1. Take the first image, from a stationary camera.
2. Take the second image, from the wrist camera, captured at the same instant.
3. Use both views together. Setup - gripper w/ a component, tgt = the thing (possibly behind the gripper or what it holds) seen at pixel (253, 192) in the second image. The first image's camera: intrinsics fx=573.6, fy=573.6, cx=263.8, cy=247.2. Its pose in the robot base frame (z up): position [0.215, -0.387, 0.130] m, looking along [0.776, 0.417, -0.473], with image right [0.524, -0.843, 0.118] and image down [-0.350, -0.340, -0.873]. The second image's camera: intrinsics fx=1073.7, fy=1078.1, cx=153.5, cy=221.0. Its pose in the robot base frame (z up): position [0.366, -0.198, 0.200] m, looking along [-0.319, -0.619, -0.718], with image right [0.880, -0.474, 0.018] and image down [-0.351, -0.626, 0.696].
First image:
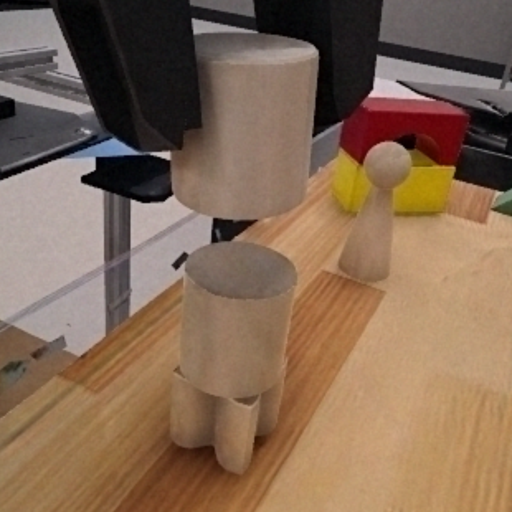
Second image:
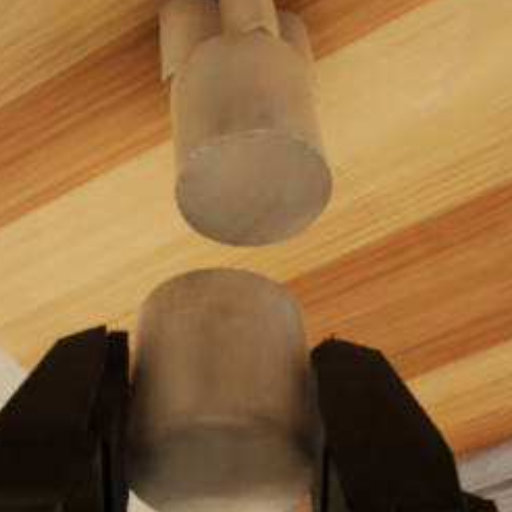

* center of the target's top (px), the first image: (241, 268)
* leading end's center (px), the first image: (239, 192)
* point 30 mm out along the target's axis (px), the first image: (255, 154)
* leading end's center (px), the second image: (221, 323)
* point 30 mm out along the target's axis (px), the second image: (269, 318)
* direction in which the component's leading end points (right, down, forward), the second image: [0.06, -0.68, 0.73]
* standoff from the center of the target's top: 24.7 mm
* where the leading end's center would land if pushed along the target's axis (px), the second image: (212, 222)
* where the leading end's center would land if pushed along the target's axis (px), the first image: (229, 288)
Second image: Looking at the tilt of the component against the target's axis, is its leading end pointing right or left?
right
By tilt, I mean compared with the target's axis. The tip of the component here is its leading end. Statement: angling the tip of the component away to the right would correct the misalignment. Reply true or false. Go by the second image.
false
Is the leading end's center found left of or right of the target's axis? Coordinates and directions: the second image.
left
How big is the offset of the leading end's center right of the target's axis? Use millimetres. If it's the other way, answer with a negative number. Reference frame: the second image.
-8.0
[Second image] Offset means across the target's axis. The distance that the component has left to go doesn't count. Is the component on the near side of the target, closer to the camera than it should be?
No
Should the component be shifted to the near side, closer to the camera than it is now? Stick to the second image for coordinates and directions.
Yes
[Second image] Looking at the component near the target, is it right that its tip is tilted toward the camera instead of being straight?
No
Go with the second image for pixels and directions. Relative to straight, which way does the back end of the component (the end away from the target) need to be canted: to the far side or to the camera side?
Far side
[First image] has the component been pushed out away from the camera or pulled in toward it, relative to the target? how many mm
pulled in toward the camera, 10.0 mm
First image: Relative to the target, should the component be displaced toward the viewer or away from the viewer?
Away from the viewer
